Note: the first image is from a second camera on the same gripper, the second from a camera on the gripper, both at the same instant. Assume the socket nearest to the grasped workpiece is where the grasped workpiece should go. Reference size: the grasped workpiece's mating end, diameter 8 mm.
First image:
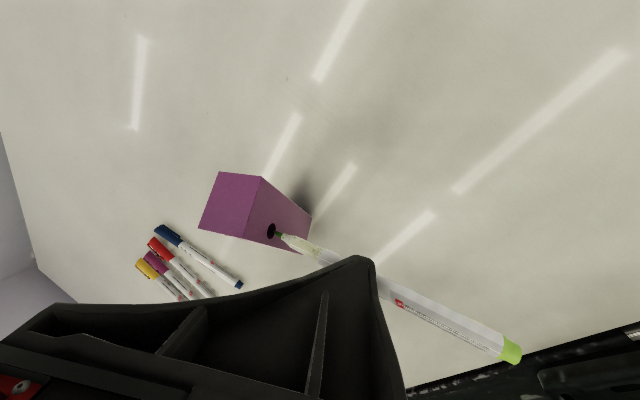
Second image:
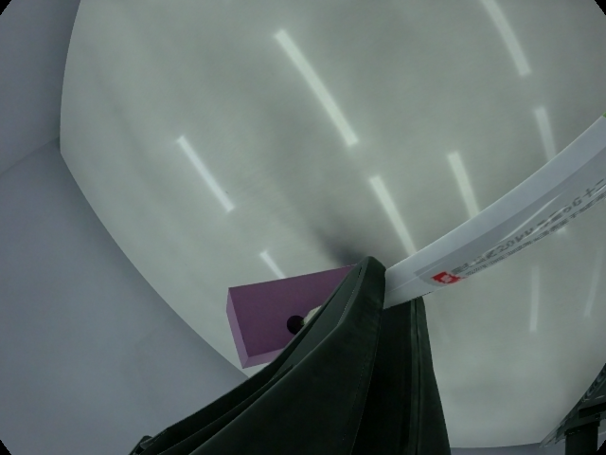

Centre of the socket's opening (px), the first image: (271, 231)
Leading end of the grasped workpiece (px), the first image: (274, 231)
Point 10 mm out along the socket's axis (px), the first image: (285, 233)
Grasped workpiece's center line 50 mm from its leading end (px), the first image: (342, 266)
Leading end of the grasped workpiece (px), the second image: (301, 323)
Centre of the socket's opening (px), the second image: (297, 325)
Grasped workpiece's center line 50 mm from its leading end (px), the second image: (362, 300)
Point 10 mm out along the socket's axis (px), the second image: (303, 317)
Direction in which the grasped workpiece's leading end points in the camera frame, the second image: [-0.39, 0.46, 0.80]
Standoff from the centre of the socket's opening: 0.6 mm
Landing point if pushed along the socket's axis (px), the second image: (301, 323)
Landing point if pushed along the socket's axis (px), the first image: (273, 231)
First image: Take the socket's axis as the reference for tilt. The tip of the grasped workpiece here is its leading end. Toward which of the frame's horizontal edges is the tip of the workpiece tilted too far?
Toward the top edge
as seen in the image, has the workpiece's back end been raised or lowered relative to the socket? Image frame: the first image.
it's been lowered.
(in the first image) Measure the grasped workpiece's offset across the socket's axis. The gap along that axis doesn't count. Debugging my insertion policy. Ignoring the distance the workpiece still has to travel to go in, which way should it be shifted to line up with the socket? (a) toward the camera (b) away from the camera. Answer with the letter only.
a
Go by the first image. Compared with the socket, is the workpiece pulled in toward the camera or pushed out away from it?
Pushed out
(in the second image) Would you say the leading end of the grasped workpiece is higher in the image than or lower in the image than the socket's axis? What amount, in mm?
Higher, 1.0 mm
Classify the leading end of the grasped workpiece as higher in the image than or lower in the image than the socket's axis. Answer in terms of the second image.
Higher
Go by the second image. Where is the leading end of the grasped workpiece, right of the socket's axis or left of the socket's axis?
Right
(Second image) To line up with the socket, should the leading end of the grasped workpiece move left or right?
Left
